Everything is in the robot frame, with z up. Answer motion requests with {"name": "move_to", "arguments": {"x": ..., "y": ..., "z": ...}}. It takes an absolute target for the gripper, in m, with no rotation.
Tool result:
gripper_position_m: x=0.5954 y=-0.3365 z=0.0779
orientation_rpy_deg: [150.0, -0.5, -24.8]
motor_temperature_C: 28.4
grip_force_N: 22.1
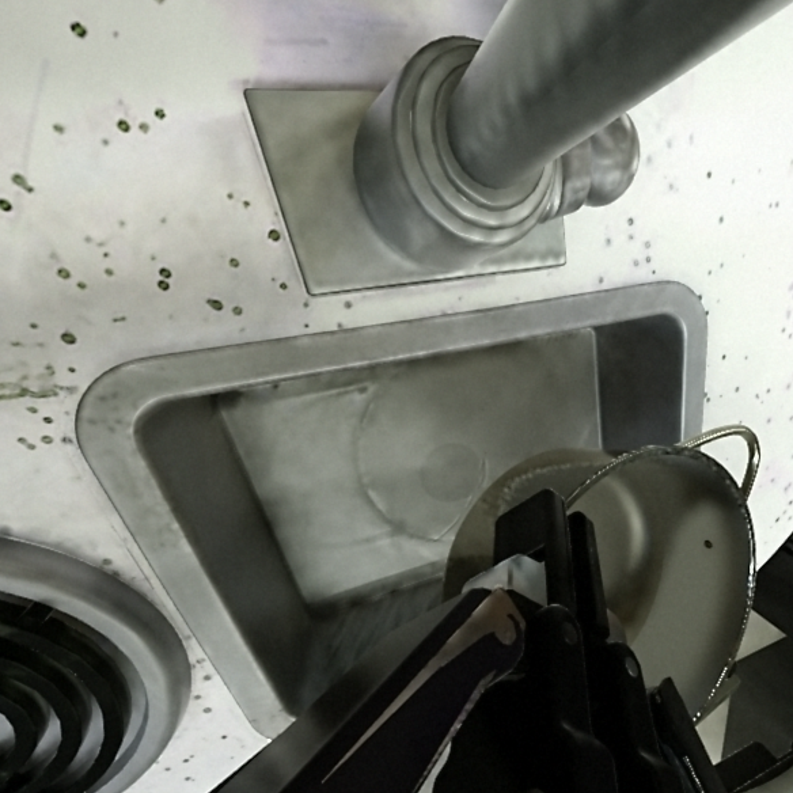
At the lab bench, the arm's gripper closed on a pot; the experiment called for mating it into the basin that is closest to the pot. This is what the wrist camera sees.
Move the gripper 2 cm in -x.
{"name": "move_to", "arguments": {"x": 0.5754, "y": -0.3365, "z": 0.0779}}
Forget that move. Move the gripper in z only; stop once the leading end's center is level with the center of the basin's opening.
{"name": "move_to", "arguments": {"x": 0.5954, "y": -0.3365, "z": 0.0539}}
